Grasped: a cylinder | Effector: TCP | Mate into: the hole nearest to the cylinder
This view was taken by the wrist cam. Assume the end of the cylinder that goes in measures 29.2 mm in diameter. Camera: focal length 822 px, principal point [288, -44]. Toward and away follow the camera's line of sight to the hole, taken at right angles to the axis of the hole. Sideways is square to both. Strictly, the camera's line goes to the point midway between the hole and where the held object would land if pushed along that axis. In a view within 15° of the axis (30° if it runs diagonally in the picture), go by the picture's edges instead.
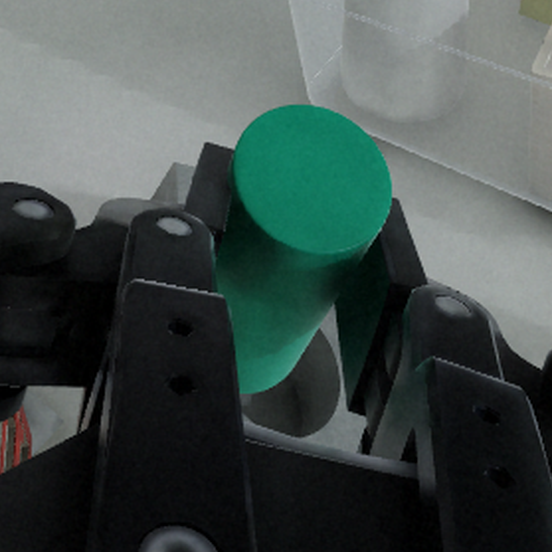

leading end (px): [241, 323]
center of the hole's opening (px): [280, 363]
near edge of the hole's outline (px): [241, 412]
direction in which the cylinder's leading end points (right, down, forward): [-0.25, 0.71, 0.66]
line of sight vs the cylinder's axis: 25 deg
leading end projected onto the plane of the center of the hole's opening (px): [227, 341]
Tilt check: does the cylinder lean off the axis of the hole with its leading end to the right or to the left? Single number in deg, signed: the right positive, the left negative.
5
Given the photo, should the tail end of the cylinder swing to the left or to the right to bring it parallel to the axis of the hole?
right
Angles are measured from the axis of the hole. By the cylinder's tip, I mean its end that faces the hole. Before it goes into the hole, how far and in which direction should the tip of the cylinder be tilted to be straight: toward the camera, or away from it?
16° toward the camera
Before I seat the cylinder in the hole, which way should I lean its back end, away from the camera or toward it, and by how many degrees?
Away from the camera, by 16 degrees.
